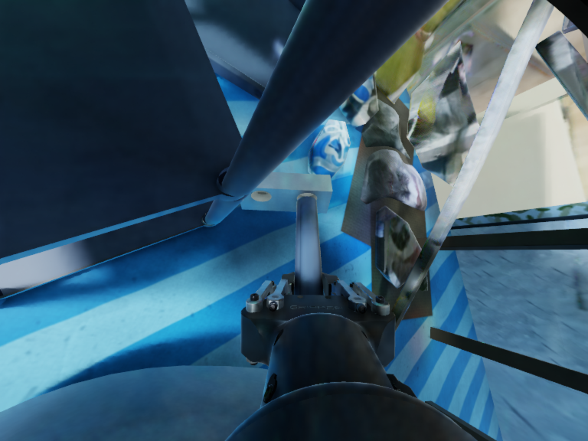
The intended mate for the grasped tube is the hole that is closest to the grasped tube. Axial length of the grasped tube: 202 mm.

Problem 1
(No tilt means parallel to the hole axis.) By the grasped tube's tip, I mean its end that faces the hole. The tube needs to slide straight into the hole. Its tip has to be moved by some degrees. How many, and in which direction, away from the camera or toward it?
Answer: 4.8 degrees, toward the camera.
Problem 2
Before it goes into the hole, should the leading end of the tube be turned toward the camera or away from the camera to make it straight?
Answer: toward
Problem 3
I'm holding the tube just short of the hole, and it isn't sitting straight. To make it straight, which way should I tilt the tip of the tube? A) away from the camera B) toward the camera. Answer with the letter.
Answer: B
